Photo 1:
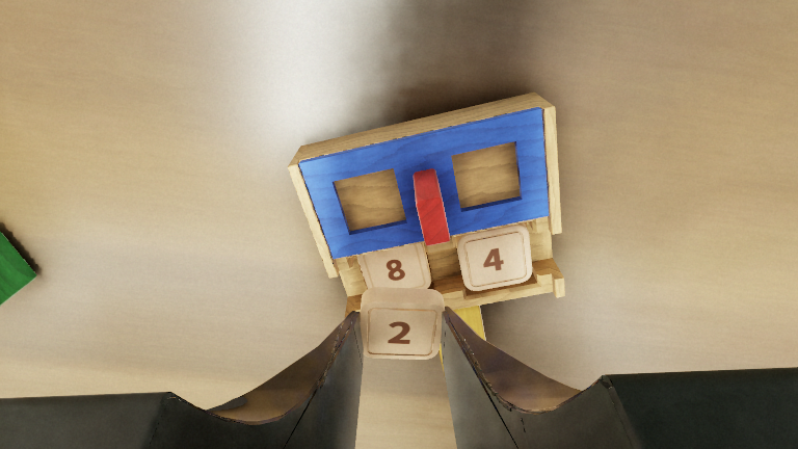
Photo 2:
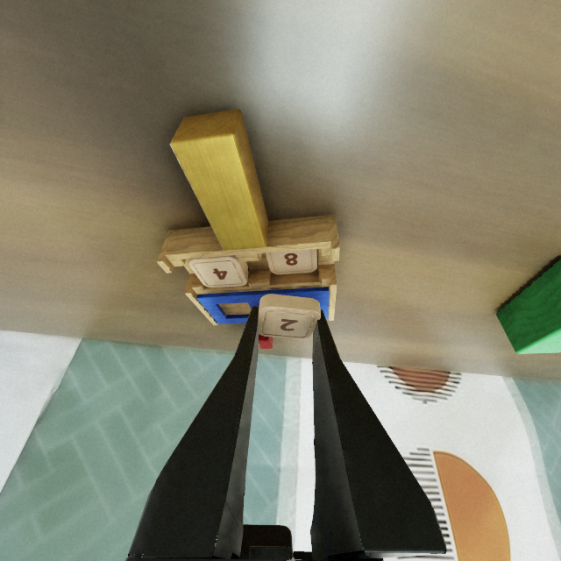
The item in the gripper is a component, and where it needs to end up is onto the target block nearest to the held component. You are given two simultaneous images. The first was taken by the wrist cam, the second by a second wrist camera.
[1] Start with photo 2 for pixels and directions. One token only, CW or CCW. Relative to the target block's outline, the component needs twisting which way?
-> CCW
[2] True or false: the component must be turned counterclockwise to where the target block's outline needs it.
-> True
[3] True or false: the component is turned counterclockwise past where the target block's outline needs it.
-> False
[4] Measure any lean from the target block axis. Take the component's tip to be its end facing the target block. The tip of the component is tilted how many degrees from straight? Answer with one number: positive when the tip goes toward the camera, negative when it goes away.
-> -5°
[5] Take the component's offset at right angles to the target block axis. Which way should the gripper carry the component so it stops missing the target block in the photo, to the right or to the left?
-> It should carry it to the right.
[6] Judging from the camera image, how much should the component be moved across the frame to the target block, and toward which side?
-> 2.5 mm toward the right
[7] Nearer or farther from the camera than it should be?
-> farther
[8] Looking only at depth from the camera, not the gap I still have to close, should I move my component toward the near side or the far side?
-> Toward the near side.
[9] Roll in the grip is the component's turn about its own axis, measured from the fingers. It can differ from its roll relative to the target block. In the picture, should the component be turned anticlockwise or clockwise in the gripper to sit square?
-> anticlockwise
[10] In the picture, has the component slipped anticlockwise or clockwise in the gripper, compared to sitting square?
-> clockwise
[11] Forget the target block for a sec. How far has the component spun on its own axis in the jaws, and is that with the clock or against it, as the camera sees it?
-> 6 degrees with the clock
